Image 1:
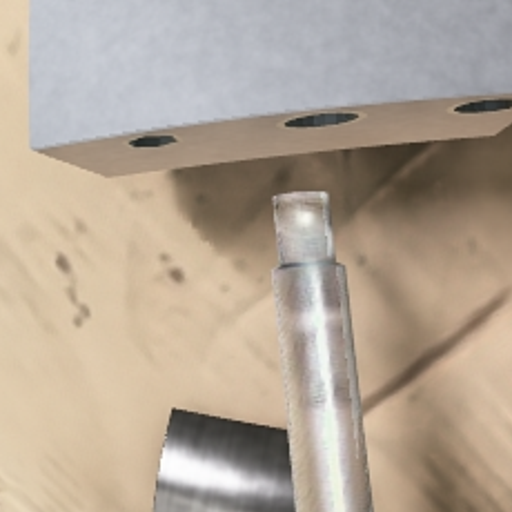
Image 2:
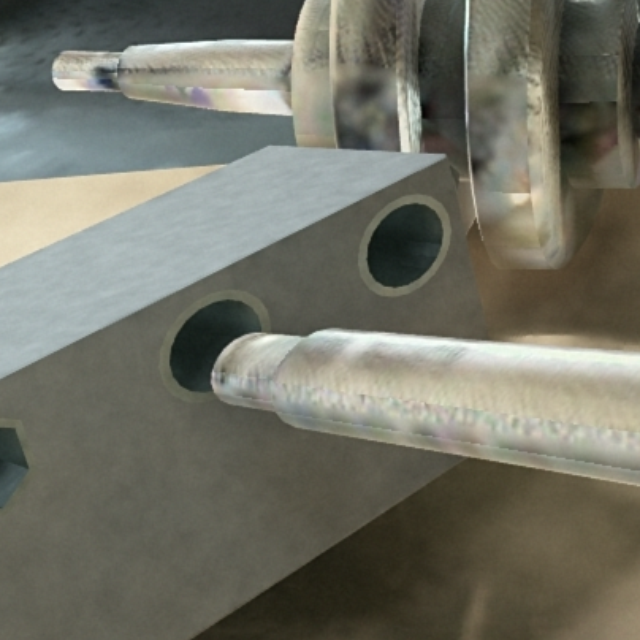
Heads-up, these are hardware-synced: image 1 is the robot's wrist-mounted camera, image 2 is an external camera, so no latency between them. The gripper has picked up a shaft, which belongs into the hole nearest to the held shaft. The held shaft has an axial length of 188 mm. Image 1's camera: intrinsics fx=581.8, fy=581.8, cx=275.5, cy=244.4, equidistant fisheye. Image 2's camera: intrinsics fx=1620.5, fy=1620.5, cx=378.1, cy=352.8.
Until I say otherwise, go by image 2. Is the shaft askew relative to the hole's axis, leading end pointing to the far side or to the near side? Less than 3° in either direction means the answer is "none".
none
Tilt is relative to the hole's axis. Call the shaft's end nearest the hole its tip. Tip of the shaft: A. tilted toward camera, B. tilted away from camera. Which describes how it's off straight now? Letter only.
B
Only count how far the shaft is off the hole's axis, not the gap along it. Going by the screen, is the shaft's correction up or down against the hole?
The correction is up on the screen.
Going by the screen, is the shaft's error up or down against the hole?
The error is down on the screen.
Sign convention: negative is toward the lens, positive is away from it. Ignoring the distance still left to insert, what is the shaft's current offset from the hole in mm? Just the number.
-6.4
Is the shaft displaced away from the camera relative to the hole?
No
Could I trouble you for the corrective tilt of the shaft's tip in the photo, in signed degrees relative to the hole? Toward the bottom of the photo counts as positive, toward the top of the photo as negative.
-3°
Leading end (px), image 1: (300, 194)
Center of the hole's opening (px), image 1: (321, 120)
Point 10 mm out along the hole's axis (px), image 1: (326, 163)
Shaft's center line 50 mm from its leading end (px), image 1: (324, 419)
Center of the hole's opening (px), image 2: (216, 345)
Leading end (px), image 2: (247, 368)
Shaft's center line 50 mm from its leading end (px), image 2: (505, 399)
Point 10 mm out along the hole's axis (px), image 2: (257, 354)
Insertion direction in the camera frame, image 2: [-0.66, -0.13, 0.74]
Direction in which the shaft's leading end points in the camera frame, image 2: [-0.65, -0.06, 0.76]
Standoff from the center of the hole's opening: 16.6 mm
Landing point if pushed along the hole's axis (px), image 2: (178, 353)
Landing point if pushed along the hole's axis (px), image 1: (292, 121)
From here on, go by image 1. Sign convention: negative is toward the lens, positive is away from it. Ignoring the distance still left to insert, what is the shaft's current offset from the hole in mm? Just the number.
-1.8
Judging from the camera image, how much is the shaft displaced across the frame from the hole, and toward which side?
6.6 mm toward the left
